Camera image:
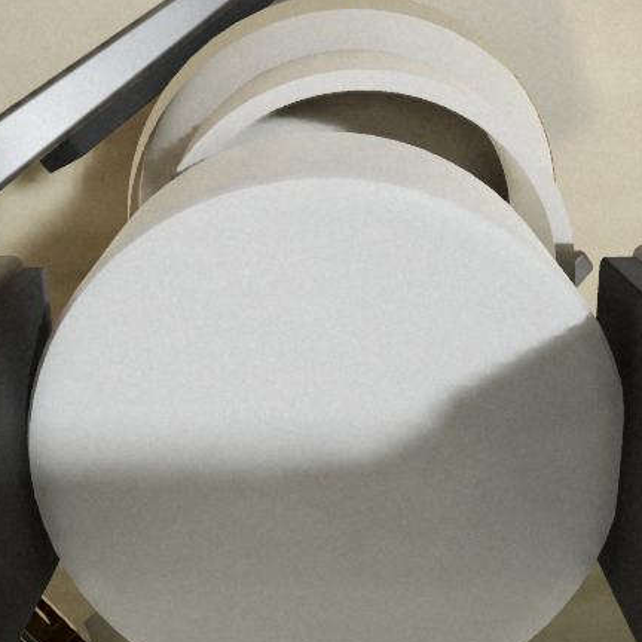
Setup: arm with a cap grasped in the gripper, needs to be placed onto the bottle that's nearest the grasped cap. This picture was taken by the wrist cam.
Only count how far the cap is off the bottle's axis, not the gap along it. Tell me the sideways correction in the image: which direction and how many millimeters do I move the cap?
Right, 4 mm
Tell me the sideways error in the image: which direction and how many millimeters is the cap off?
Left, 4 mm
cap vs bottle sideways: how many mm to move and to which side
4 mm, right
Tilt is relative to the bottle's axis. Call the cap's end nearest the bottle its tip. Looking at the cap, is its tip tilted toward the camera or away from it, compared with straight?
away
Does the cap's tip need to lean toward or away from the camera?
It needs to lean toward the camera.
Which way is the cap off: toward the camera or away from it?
Away from the camera, 8 mm.
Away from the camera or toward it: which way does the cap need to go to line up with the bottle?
toward
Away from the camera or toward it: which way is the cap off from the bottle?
away
